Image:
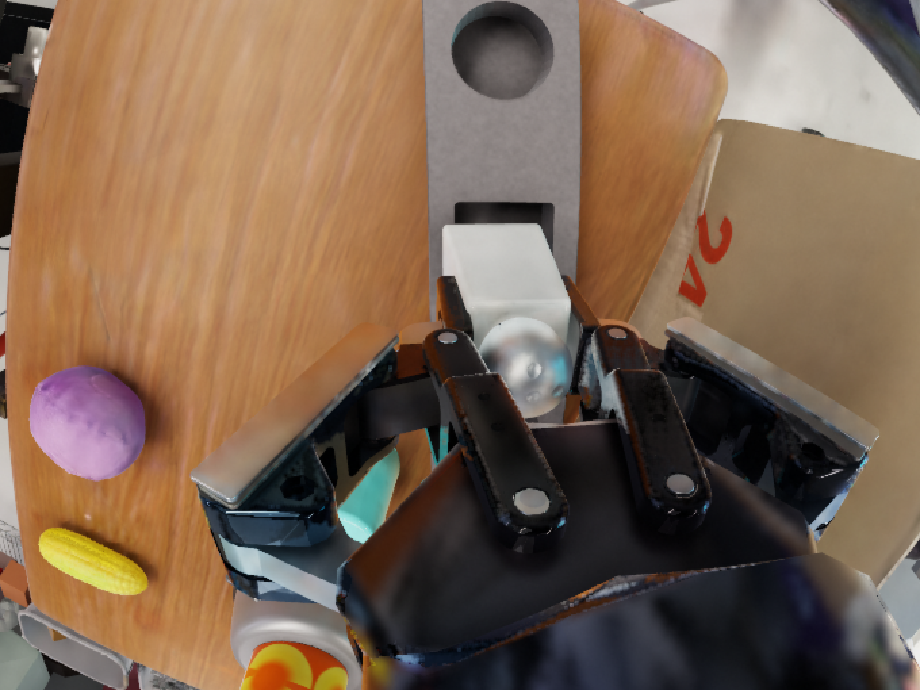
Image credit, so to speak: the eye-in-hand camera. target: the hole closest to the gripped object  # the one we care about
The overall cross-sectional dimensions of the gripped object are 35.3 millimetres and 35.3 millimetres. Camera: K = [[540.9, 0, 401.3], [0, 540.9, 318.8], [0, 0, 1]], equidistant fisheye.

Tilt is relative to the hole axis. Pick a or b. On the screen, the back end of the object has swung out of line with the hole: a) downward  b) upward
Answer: a

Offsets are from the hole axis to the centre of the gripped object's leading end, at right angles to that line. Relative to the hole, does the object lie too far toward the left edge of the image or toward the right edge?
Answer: It lies too far toward the left edge.

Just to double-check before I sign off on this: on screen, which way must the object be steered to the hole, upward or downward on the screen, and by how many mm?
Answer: Upward, 5.6 mm

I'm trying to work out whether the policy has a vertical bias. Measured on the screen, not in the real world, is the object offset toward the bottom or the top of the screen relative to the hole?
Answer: Bottom

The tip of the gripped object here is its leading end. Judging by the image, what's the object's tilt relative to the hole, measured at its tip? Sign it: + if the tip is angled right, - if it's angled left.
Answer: -4°

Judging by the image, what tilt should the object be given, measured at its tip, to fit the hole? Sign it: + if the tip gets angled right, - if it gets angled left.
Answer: 4°
